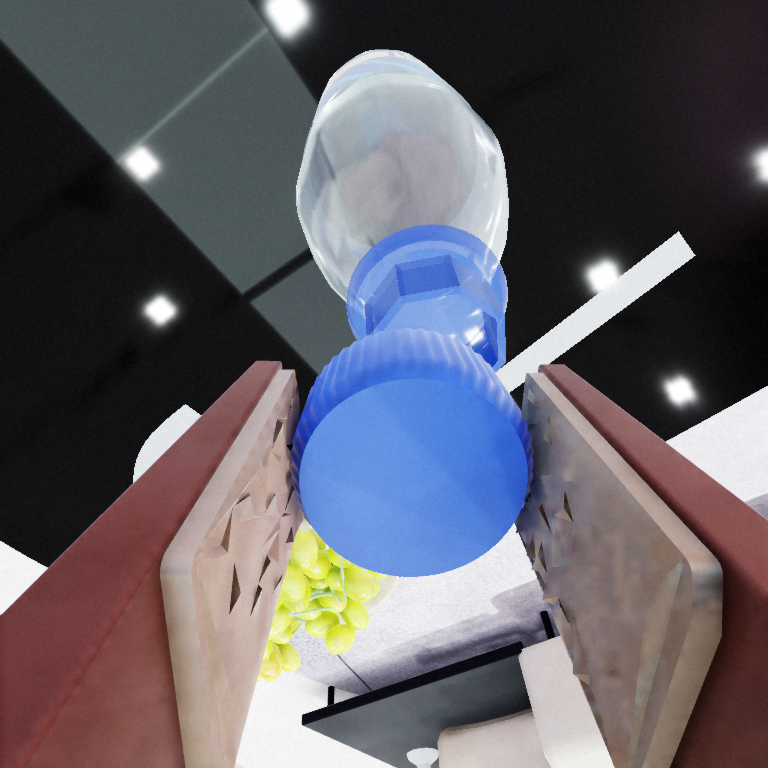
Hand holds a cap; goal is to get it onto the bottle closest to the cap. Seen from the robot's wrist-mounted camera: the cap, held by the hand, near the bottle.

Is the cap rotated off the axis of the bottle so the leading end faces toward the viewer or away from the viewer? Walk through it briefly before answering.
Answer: If it were straight, the cap would be seen about 43° from end-on
It's seen about 26° from end-on
Its rear end leans 43 - 26 = 17° toward the viewer, so its leading end points away from the viewer
Answer: Away

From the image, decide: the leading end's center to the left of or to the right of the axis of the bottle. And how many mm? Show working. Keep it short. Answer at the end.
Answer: Leading end at x=406, y=427, bottle at x=438, y=351
Gap along the axis ≈ 16.7 mm
Pushed straight on, it lands at x=398, y=363
Its miss has a component of 41.0 px to the left
Scale that way ≈ 5.77 px/mm
Offset = 41.0 / 5.77 = 7.1 mm
Answer: 7.1 mm left

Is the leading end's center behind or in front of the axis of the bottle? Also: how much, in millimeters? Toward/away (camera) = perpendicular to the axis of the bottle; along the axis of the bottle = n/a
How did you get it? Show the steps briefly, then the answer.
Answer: Leading end at x=406, y=427, bottle at x=438, y=351
Gap along the axis ≈ 16.7 mm
Pushed straight on, it lands at x=398, y=363
Its miss has a component of 4.6 px away from the viewer
Scale that way ≈ 4.73 px/mm
Offset = 4.6 / 4.73 = 1.0 mm
Answer: 1.0 mm behind
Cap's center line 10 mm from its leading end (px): x=410, y=460
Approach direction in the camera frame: [-0.05, -0.61, 0.79]
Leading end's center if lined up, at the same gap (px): x=453, y=414
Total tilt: 17°
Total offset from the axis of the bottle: 7.2 mm
